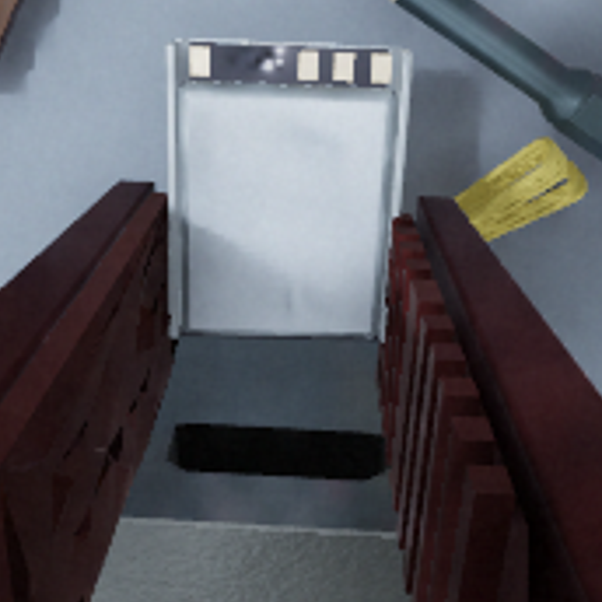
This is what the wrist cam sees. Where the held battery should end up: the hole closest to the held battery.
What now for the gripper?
Tilt the held battery's tail end 8.6° to the near side, pivoting on its leading end. Turn it 3.2° clockwise, as seen from its tail end. Shift the held battery 4.8 mm to the far side. Then push it straight in.
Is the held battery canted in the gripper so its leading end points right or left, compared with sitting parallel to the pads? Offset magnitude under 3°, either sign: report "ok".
ok
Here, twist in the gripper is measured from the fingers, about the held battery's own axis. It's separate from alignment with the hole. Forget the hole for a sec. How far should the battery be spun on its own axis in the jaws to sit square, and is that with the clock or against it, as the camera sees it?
2.5 degrees with the clock
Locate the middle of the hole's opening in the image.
(277, 451)
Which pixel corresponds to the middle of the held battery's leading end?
(280, 336)
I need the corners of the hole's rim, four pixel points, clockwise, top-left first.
(176, 422), (383, 433), (388, 482), (162, 470)
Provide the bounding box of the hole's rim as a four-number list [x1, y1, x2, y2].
[162, 422, 388, 482]
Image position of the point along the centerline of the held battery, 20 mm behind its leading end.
(286, 156)
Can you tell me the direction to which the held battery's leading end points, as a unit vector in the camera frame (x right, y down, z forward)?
[-0.04, 0.96, 0.28]
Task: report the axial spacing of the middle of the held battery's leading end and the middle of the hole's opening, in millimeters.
21.0
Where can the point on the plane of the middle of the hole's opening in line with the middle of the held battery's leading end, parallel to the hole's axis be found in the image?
(275, 480)
